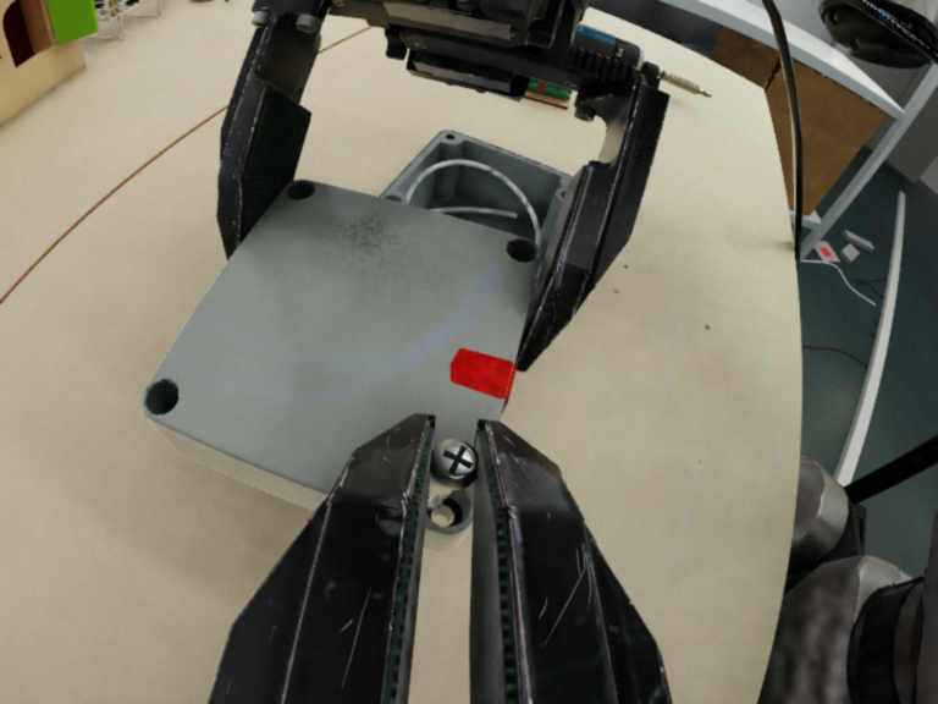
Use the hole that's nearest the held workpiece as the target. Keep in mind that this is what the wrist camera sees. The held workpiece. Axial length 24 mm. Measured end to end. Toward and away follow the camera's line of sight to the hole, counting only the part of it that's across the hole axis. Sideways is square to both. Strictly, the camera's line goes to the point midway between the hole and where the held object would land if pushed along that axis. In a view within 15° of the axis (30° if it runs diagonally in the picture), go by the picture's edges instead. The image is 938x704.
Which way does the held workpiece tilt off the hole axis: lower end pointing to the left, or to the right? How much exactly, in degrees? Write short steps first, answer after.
Lower end at [429, 500]
20 mm back along its center line: [451, 467]
If it were straight, that would be at [442, 464]
The difference has a component of 10.3 px to the right
At about 7.03 px/mm, that's 10.3 / 7.03 = 1.5 mm
Its rear end leans asin(1.5 / 20) = 4° that way, so its lower end points to the left
So: left, 4 deg
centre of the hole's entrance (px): [447, 504]
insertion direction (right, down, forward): [-0.16, 0.53, 0.83]
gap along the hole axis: 1.6 mm
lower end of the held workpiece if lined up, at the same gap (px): [448, 502]
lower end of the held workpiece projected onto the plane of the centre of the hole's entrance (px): [428, 502]
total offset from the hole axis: 3.5 mm
